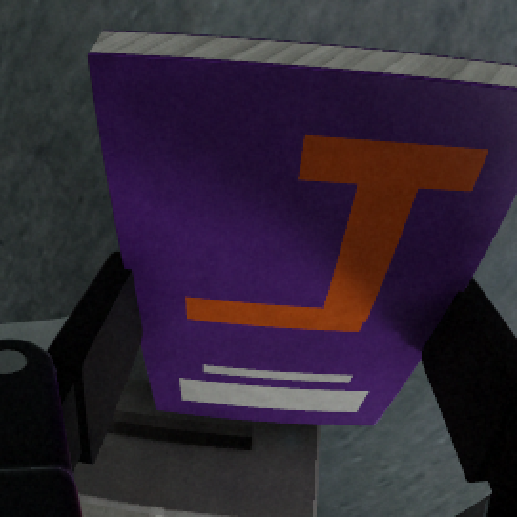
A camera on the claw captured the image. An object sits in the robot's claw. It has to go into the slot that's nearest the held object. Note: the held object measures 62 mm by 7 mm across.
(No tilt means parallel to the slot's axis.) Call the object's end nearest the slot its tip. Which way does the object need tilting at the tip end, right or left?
Right

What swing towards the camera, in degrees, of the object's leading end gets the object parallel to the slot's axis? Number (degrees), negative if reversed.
-5

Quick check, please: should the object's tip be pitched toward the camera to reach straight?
No

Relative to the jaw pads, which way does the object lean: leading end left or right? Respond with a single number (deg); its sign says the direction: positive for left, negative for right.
-1
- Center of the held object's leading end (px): [267, 411]
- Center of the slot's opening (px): [145, 426]
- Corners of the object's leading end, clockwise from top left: [160, 388], [374, 404], [375, 426], [155, 410]
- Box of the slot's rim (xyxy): [44, 397, 253, 450]
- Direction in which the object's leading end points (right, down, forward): [-0.02, 0.79, 0.62]
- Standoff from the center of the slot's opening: 7.7 mm
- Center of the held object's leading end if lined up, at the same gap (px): [141, 419]
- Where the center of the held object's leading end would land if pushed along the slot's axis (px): [265, 418]
